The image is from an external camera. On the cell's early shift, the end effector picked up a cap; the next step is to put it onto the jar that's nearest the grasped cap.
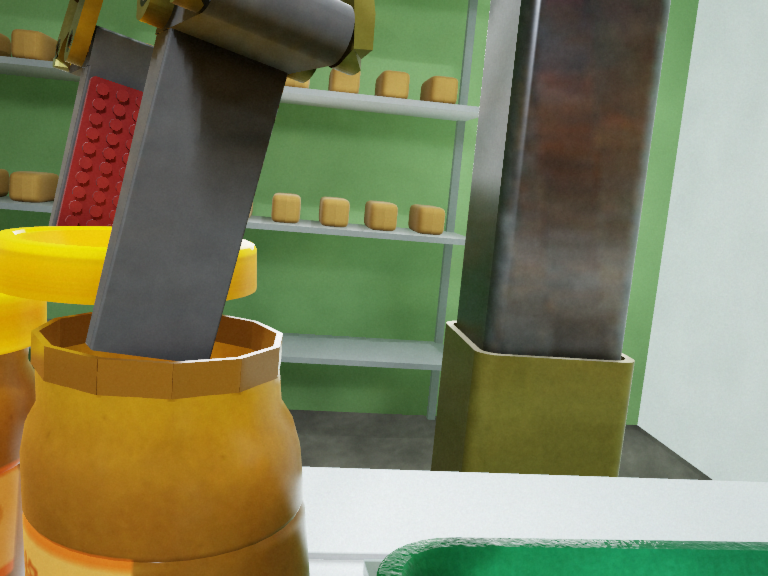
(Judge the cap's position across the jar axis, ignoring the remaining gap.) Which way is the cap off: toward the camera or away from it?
Away from the camera, 16.4 mm.
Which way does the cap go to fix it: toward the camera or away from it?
Toward the camera, 16.4 mm.
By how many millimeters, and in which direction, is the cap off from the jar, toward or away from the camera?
16.4 mm away from the camera
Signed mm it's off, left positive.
8.0 mm
